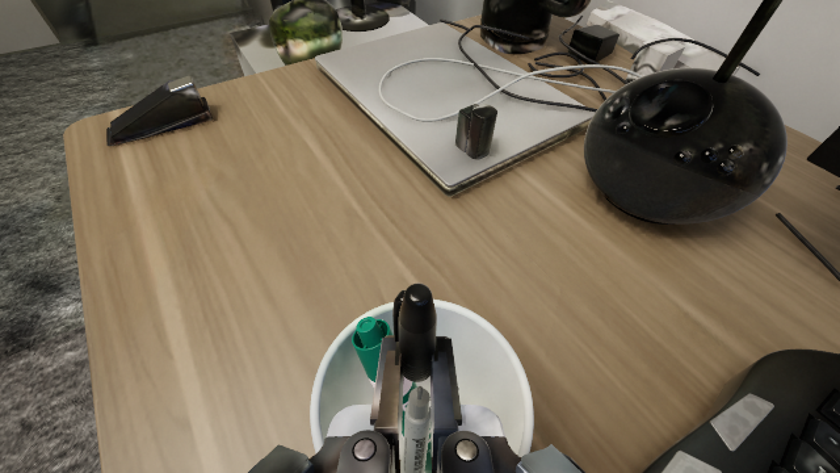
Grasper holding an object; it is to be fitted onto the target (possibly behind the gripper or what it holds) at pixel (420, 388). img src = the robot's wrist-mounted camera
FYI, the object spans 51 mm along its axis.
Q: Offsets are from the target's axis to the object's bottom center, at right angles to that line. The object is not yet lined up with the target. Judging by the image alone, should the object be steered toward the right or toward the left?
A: Toward the right
